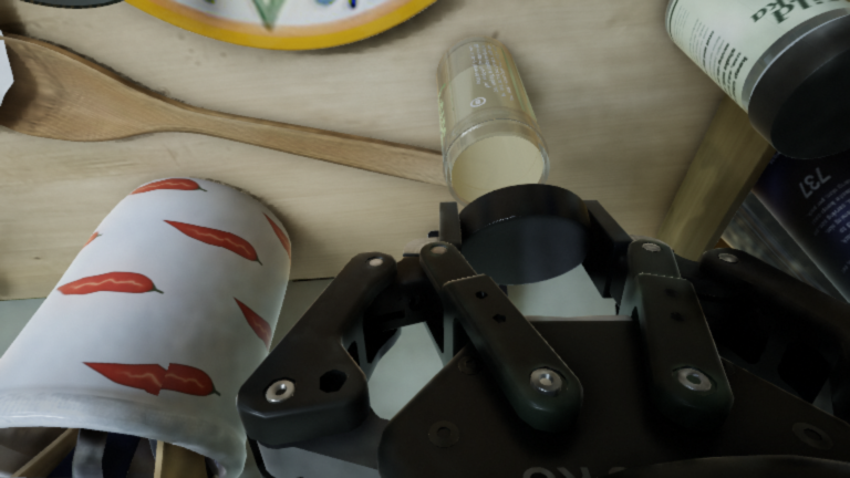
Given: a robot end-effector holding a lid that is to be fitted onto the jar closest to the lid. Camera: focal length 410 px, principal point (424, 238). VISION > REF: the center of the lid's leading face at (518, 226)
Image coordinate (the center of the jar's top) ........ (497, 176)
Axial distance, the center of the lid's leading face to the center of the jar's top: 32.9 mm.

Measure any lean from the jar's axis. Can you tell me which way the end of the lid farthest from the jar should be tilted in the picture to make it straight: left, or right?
Right
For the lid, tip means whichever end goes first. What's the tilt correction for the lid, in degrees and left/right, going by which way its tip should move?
3° left
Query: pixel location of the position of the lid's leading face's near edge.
(508, 185)
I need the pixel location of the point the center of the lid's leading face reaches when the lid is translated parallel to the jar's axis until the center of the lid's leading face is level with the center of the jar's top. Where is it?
(505, 173)
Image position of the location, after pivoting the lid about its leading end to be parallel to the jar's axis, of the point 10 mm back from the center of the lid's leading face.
(523, 245)
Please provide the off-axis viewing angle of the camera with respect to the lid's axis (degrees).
56°
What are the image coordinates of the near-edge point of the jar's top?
(487, 133)
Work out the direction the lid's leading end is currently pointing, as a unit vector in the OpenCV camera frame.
[-0.01, -0.84, 0.55]
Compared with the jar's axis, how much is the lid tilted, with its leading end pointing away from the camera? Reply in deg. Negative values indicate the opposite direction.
-10
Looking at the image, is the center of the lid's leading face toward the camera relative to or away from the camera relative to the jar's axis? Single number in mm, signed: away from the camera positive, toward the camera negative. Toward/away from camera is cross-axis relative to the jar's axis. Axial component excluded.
-0.4
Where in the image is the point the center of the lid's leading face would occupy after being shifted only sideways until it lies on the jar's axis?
(509, 229)
